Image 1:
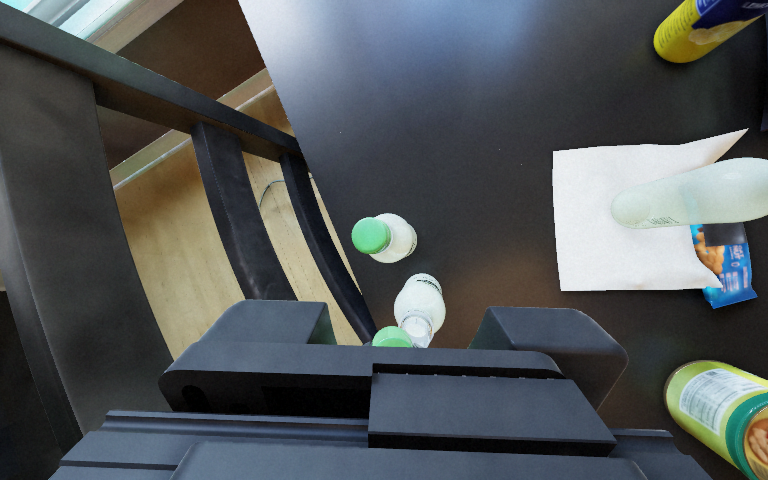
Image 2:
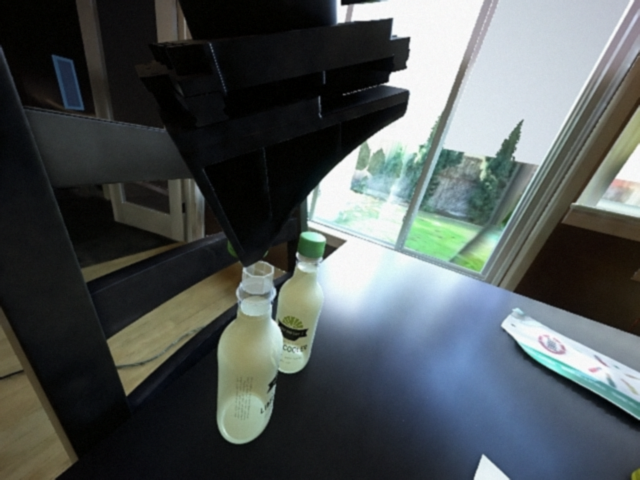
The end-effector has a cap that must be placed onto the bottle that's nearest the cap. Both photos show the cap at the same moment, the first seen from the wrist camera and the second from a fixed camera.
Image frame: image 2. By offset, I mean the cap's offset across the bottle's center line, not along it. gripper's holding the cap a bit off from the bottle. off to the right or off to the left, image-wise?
to the left

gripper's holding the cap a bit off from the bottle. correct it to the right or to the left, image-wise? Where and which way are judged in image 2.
to the right

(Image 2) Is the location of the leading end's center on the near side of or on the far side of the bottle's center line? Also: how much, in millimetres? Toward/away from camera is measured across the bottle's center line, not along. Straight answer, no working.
10.9 mm to the far side

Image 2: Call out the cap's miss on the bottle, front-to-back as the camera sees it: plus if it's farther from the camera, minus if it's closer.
+10.9 mm

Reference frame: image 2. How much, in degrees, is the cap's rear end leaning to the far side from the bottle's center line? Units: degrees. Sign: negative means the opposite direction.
-10

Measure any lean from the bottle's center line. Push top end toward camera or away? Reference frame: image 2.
away
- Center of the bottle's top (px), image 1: (414, 338)
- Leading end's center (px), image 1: (392, 346)
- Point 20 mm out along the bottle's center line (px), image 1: (411, 352)
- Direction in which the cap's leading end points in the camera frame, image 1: [0.01, 0.01, 1.00]
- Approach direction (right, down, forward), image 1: [0.19, 0.02, 0.98]
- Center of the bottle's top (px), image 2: (259, 268)
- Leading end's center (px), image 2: (248, 248)
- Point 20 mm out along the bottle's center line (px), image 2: (261, 241)
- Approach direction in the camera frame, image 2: [-0.19, 0.90, 0.38]
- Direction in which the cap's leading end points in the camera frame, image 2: [-0.30, 0.81, 0.50]
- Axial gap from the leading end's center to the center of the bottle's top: 8.7 mm
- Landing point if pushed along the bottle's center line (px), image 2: (247, 259)
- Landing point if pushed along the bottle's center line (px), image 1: (394, 341)
